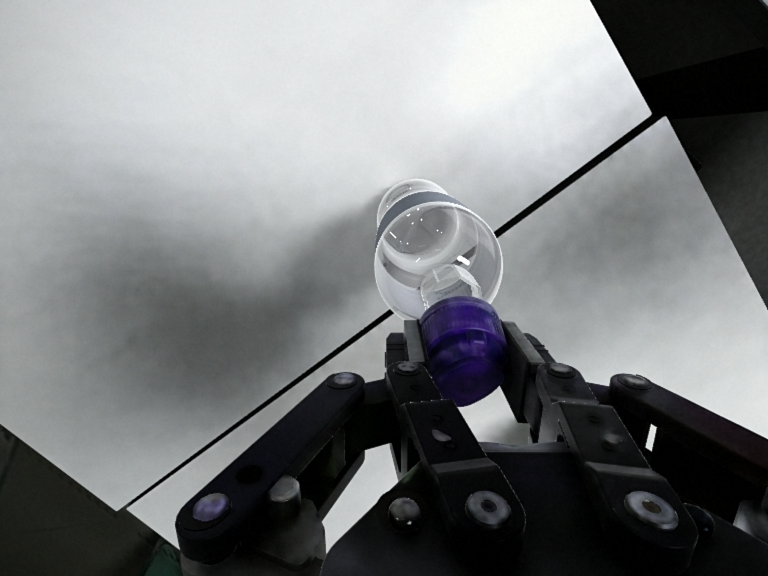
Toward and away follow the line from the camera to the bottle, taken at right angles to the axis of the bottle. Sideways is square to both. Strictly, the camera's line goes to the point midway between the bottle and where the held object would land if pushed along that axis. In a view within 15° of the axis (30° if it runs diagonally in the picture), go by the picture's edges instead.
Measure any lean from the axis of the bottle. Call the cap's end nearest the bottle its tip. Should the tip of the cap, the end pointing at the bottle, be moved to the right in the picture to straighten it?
No
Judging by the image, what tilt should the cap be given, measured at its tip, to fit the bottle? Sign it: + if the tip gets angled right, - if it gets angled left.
-8°
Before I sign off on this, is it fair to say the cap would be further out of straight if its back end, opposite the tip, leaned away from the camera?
Yes
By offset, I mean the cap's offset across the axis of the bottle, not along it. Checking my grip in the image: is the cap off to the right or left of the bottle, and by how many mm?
Left, 2.0 mm
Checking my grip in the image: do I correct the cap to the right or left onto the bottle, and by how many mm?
Right, 2.0 mm
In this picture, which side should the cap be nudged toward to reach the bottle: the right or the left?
It should be nudged toward the right.
